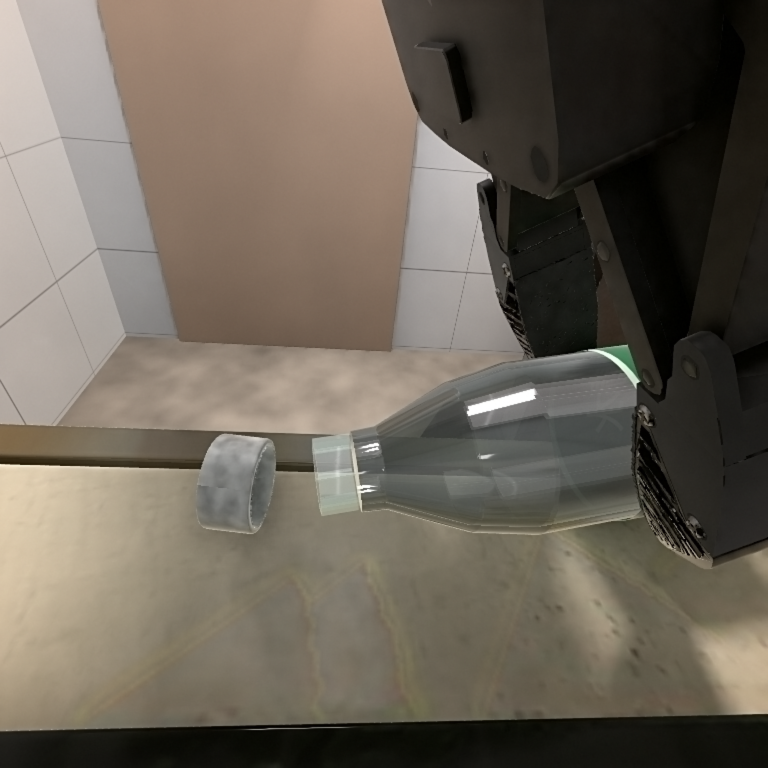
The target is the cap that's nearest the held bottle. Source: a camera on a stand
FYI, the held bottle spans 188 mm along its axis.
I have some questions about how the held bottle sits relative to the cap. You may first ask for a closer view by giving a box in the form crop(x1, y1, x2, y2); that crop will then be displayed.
crop(100, 220, 570, 690)
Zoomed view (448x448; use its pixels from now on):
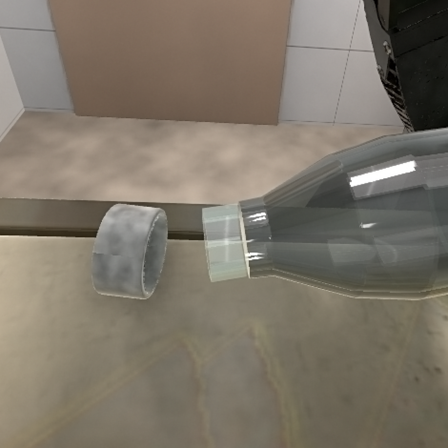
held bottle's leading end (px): (206, 245)
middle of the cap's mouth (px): (155, 253)
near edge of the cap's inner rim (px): (145, 252)
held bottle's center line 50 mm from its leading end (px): (353, 222)
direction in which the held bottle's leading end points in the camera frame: [-0.98, 0.13, -0.14]
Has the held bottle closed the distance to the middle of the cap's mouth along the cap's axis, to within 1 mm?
no
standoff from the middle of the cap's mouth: 16.4 mm
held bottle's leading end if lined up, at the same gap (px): (205, 258)
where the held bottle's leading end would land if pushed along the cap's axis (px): (156, 239)
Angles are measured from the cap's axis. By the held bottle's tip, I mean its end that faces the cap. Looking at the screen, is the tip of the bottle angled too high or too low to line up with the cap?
Too low
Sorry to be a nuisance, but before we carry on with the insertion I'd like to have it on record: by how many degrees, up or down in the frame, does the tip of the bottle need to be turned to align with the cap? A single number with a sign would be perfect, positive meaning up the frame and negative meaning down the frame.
+15°
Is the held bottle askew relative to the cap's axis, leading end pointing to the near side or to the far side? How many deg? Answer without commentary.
near side, 5 deg
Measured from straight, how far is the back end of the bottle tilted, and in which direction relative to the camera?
5°, away from the camera
